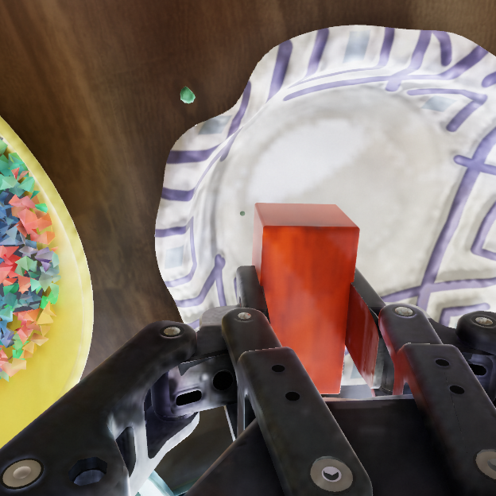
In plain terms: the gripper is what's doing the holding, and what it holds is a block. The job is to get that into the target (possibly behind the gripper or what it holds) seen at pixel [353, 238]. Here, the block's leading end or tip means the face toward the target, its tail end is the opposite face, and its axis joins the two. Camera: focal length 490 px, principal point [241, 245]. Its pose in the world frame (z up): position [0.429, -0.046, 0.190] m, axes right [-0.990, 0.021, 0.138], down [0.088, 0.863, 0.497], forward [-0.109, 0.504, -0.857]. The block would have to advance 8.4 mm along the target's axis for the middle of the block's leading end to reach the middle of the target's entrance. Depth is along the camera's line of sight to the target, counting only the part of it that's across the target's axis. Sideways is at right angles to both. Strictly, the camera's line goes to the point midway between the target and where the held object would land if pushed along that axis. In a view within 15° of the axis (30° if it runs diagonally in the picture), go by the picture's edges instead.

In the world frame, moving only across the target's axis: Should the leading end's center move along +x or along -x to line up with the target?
-x
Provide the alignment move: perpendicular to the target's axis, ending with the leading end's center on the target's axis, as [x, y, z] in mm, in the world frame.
[-25.9, -10.8, 0.0]
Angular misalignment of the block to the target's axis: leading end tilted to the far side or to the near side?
far side
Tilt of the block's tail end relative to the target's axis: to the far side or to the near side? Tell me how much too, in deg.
near side, 11.1°
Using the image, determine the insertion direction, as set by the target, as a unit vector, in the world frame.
[0.00, 0.00, -1.00]
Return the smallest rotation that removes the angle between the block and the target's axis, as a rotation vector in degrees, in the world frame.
[-11, -3, 0]
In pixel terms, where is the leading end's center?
[290, 280]
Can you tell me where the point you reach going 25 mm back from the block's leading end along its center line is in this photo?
[302, 311]
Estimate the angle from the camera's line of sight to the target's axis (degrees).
35.7°
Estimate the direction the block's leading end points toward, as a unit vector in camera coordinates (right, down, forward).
[-0.07, -0.33, 0.94]
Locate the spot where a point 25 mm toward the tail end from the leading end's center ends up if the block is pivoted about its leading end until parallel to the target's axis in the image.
[307, 323]
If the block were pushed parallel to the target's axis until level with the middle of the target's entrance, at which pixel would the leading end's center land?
[285, 268]
